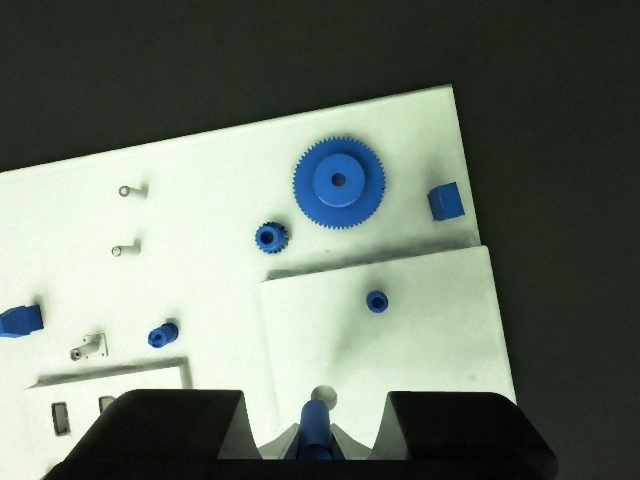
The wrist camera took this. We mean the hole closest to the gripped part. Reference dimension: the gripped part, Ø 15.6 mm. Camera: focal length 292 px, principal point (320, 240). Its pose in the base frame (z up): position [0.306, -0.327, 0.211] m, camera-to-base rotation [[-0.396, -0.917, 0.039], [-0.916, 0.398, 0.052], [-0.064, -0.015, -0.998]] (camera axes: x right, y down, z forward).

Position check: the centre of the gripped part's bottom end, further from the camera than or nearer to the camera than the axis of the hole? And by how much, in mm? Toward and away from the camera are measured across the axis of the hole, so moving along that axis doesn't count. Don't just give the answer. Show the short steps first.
Leading end at (315, 414), hole at (324, 398)
Gap along the axis ≈ 27.2 mm
Pushed straight in, it lands at (318, 389)
Its miss has a component of 7.6 px nearer to the camera
Scale that way ≈ 1.54 px/mm
Offset = 7.6 / 1.54 = 4.9 mm
Final answer: nearer, 4.9 mm
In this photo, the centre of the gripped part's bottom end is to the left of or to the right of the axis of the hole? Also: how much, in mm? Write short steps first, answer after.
Leading end at (315, 414), hole at (324, 398)
Gap along the axis ≈ 27.2 mm
Pushed straight in, it lands at (318, 389)
Its miss has a component of 6.5 px to the left
Scale that way ≈ 1.54 px/mm
Offset = 6.5 / 1.54 = 4.2 mm
Final answer: left, 4.2 mm
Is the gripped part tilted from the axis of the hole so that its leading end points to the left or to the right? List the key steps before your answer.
Leading end at (315, 414)
30 mm back along its center line: (314, 441)
If it were straight, that would be at (309, 452)
The difference has a component of 3.7 px to the right
At about 2.2 px/mm, that's 3.7 / 2.2 = 1.7 mm
Its tail end leans asin(1.7 / 30) = 3° that way, so its leading end points to the left
Final answer: left
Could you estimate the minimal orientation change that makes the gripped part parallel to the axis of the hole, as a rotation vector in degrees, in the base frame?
[-8, -7, 0]
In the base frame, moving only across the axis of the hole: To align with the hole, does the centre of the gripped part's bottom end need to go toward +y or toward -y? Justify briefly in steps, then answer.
Move to the right ≈ 4.2 mm, along [-0.50, -0.87, 0.00]
Move further from the camera ≈ 4.9 mm, along [-0.87, 0.50, 0.00]
y: 4.2 × -0.87 + 4.9 × 0.5 = -1.2 mm
Final answer: -y
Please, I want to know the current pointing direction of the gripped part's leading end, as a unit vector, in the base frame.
[-0.11, 0.13, -0.98]
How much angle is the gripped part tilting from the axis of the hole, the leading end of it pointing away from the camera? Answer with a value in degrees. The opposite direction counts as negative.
9
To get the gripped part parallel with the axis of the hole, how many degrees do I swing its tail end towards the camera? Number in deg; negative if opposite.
-9
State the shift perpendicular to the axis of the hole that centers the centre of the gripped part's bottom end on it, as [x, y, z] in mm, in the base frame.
[-6.4, -1.2, 0.0]
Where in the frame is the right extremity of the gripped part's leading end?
(329, 415)
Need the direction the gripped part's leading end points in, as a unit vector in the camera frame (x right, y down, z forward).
[-0.01, 0.17, 0.99]
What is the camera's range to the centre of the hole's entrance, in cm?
21.6 cm
